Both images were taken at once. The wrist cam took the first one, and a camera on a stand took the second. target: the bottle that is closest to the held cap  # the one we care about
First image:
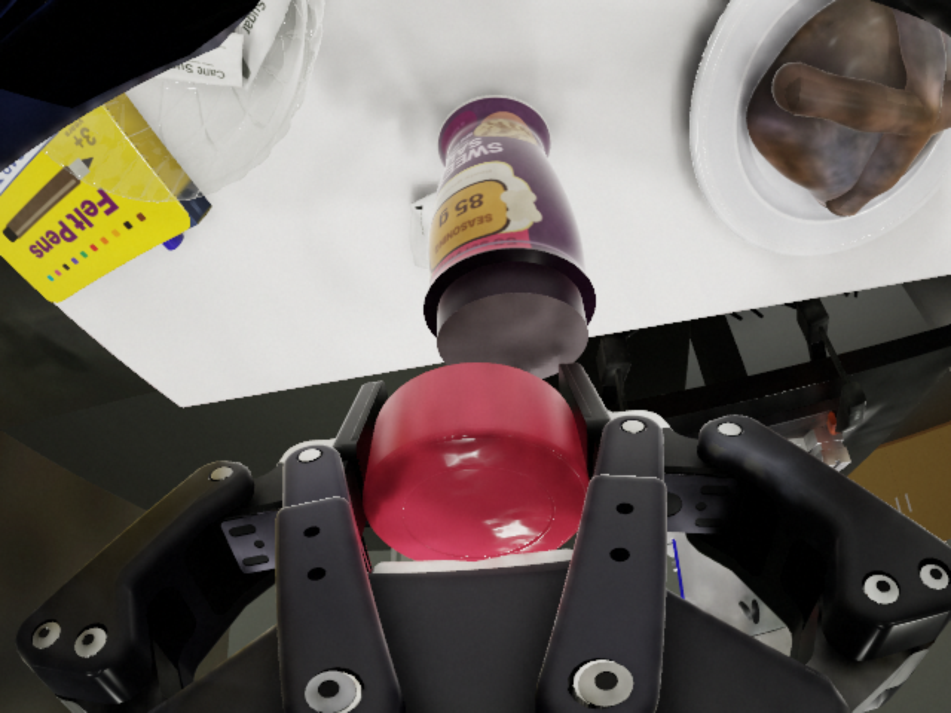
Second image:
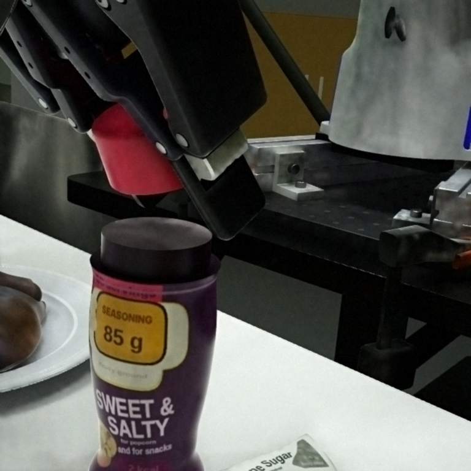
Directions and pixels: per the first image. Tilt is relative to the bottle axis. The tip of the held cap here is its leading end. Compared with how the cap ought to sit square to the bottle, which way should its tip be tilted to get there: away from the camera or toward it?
Toward it
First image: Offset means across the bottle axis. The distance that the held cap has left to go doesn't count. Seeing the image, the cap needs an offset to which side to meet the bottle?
The right
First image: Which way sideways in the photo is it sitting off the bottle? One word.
left
